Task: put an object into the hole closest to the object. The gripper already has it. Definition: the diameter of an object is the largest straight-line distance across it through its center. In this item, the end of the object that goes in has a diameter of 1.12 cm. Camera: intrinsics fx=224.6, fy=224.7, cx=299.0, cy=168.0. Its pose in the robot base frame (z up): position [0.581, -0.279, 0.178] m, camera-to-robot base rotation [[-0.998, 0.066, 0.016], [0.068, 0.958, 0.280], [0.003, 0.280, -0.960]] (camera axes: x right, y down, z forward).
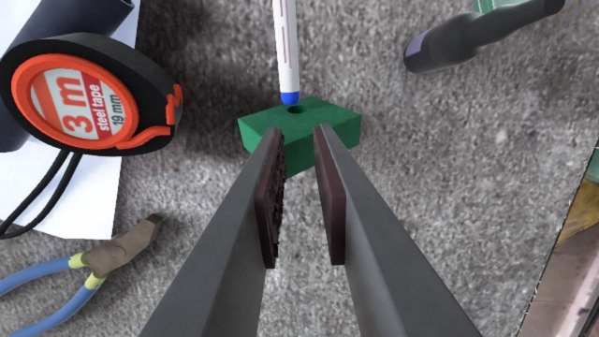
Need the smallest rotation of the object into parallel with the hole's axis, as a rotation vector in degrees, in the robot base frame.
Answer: [-9, 0, 1]

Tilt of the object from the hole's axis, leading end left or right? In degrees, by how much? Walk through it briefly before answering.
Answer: Leading end at [291, 105]
30 mm back along its center line: [287, 50]
If it were straight, that would be at [286, 50]
The difference has a component of 0.9 px right
At about 1.86 px/mm, that's 0.9 / 1.86 = 0.5 mm
Its tail end leans asin(0.5 / 30) = 1° that way, so its leading end points left
Answer: 1° left

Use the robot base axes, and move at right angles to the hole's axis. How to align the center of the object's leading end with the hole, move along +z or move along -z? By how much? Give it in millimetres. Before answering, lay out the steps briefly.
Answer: Move right ≈ 4.0 mm, along [-1.00, -0.01, -0.02]
Move to the far side ≈ 1.0 mm, along [0.02, -0.34, -0.94]
z: 4.0 × -0.02 + 1.0 × -0.94 = -1.0 mm
Answer: 1.0 mm -z

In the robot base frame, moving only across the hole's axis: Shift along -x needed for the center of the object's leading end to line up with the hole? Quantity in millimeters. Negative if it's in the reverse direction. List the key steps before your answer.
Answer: Move right ≈ 4.0 mm, along [-1.00, -0.01, -0.02]
Move to the far side ≈ 1.0 mm, along [0.02, -0.34, -0.94]
x: 4.0 × -1.0 + 1.0 × 0.02 = -4.0 mm
Answer: 4.0

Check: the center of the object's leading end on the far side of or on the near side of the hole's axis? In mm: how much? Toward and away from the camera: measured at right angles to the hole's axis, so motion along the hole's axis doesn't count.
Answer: 1.0 mm to the near side

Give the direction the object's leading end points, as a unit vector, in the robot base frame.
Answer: [0.01, 0.98, -0.19]

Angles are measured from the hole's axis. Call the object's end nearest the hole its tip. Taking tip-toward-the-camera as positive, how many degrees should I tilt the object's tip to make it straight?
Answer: -9 degrees

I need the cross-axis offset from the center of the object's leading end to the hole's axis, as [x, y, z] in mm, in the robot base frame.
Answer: [-4.0, -0.4, -1.0]
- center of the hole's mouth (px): [297, 109]
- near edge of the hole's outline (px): [298, 113]
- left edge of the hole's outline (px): [286, 110]
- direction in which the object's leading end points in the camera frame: [0.05, 0.89, 0.46]
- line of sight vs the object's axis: 78°
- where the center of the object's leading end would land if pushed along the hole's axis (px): [291, 110]
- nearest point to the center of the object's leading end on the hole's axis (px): [297, 104]
